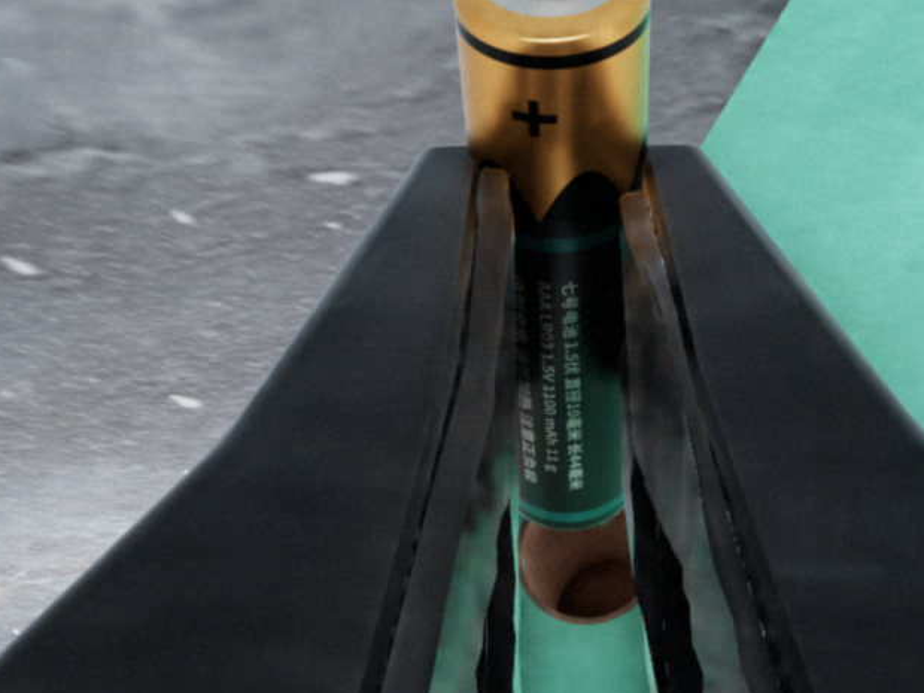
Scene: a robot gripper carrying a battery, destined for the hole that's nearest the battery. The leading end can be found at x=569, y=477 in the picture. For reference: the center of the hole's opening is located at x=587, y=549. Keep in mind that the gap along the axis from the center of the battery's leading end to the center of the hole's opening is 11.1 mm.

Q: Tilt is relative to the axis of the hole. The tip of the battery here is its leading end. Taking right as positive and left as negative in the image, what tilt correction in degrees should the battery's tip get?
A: 11°
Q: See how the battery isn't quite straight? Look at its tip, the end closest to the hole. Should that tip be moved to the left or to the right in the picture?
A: Right
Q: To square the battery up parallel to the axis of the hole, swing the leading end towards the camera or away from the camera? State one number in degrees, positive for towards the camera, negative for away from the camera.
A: -12
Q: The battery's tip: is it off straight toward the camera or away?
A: Toward, by 12°.
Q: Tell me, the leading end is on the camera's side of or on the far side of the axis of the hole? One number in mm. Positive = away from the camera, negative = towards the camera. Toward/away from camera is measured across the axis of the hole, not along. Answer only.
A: +1.8
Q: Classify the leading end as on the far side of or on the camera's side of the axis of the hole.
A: far side
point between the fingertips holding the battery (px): x=561, y=251
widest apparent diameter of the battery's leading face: 138 px
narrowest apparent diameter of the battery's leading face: 114 px
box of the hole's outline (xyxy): [521, 485, 655, 617]
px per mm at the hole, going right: 12.5
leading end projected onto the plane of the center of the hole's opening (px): x=587, y=526
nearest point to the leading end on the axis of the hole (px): x=569, y=502
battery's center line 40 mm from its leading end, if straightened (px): x=460, y=181
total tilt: 16°
